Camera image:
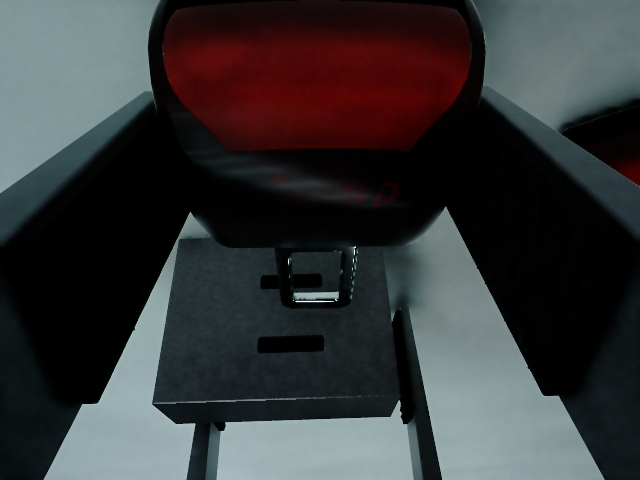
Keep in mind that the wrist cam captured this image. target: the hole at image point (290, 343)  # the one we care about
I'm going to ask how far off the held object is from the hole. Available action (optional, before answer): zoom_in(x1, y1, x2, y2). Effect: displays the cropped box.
zoom_in(170, 80, 500, 410)
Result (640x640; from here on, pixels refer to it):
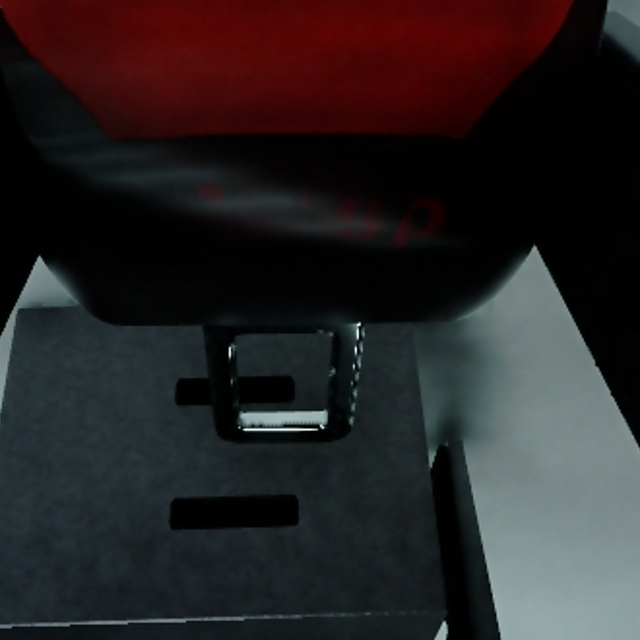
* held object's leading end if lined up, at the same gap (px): [220, 434]
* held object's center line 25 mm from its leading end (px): [283, 341]
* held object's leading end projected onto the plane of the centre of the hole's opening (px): [286, 514]
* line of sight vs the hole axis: 21°
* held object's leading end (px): [283, 436]
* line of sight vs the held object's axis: 29°
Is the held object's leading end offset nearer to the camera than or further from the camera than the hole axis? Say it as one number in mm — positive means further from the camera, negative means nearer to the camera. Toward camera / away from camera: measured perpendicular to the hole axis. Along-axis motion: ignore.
-1.6
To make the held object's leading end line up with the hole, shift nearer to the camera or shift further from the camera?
further
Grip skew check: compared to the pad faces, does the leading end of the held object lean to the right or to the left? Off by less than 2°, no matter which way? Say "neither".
neither
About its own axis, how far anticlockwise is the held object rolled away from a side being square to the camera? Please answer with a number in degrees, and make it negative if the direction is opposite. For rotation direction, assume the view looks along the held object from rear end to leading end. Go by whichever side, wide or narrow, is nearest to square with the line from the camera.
1
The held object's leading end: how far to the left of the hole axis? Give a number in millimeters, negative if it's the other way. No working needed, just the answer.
-9.4
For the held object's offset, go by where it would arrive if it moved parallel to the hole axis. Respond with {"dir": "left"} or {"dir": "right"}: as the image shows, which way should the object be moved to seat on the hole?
{"dir": "left"}
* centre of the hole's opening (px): [234, 511]
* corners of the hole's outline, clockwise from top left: [170, 498], [298, 494], [299, 525], [169, 530]
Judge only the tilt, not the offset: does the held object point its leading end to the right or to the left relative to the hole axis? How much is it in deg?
2° left
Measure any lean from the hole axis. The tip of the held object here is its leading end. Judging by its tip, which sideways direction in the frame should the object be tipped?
Right
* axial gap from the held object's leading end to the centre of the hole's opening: 32.6 mm
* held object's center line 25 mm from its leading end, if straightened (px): [280, 352]
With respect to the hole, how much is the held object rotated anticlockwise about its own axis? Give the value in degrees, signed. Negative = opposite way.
0
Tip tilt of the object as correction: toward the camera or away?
As correction, the tip should be tilted 4° away from the camera.
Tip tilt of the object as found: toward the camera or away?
As found, the tip is tilted 4° toward the camera.
